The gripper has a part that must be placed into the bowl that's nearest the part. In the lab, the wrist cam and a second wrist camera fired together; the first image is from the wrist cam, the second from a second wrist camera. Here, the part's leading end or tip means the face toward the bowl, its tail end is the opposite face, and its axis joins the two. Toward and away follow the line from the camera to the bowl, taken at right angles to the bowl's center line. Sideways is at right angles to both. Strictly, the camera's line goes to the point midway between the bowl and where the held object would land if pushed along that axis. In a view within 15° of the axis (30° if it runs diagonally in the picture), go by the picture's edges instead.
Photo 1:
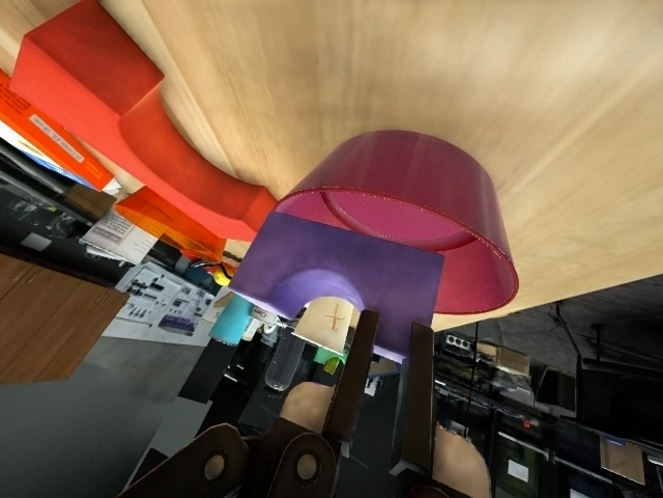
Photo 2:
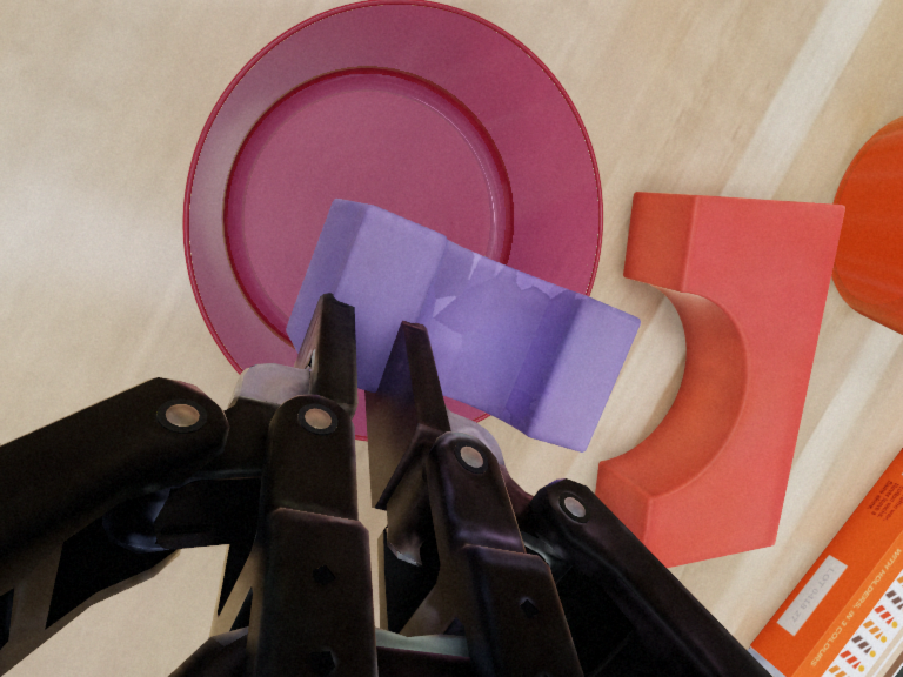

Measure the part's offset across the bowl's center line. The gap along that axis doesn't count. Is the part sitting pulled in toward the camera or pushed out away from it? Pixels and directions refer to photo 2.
Pushed out away from the camera, 12.7 mm.
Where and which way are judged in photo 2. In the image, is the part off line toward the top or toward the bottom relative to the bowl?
Toward the bottom
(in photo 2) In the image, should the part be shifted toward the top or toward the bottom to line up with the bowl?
Toward the top
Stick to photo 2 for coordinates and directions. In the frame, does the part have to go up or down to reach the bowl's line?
It has to go up in the frame.
